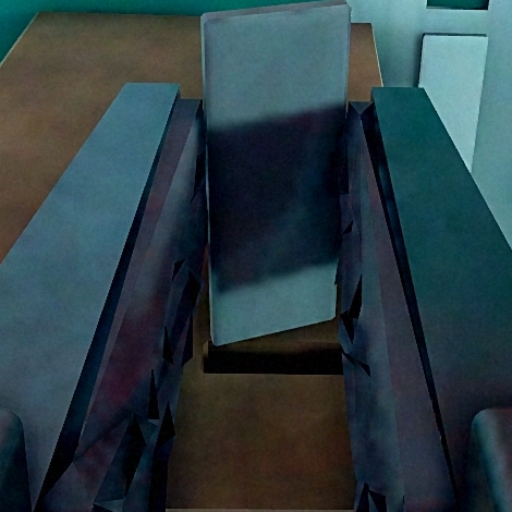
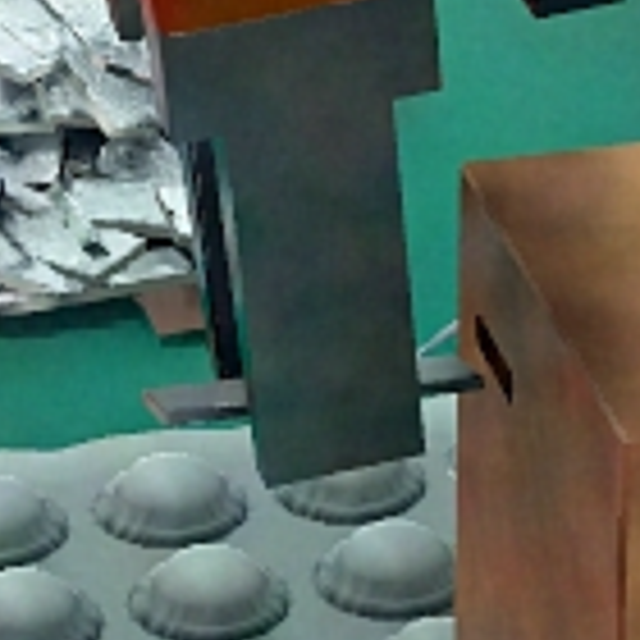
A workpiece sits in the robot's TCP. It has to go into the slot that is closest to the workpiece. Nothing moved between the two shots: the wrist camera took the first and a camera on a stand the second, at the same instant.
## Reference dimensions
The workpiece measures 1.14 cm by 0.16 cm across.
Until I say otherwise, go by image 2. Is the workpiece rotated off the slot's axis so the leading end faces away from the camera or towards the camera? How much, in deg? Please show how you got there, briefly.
If it were straight, the workpiece would be seen about 77° from end-on
It's seen about 76° from end-on
Its tail end leans 77 - 76 = 1° towards the camera, so its leading end points away from the camera
So: away, 1 deg
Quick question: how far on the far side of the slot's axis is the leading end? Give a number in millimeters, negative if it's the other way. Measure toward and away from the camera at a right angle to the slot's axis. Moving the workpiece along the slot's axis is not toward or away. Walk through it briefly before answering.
Image 2: leading end at (469, 371), slot at (494, 358)
Image 1: leading end at (273, 327), slot at (276, 357)
Let g be the gap along the axis, d the offset away from image 2's camera, and s the offset downward in image 2
s ≈ 1.0 mm
In image 2 it looks 2.6 mm out along the axis: 0.97 g + 0.23 d = 2.6
In image 1 it looks -0.3 mm across the axis (right is positive): 0.87 d - 0.49 s = -0.3
Solving: g = 2.6 mm, d = 0.2 mm
So: 0.2
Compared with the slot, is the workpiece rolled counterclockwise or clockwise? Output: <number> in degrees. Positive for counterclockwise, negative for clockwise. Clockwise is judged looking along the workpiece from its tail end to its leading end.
17
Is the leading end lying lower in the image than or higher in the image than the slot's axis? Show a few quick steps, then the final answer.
Leading end at (469, 371), slot at (494, 358)
Gap along the axis ≈ 2.6 mm
Pushed straight in, it lands at (495, 368)
Its miss has a component of 9.9 px down in the image
Scale that way ≈ 10.09 px/mm
Offset = 9.9 / 10.09 = 1.0 mm
So: lower
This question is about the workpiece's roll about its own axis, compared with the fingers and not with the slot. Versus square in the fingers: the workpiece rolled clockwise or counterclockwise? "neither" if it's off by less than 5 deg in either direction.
counterclockwise
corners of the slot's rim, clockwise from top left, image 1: (204, 340), (348, 342), (350, 375), (199, 373)
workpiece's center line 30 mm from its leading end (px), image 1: (277, 32)
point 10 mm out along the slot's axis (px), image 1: (278, 272)
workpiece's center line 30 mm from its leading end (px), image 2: (173, 405)
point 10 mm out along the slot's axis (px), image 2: (396, 370)
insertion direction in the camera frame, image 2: [0.98, -0.11, 0.17]
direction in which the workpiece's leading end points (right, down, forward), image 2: [0.98, -0.11, 0.18]
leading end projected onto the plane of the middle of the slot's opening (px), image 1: (273, 349)
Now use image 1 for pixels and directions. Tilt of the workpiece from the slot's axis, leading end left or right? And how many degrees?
right, 1 deg
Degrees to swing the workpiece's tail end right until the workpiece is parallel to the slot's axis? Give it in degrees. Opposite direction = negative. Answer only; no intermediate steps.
1
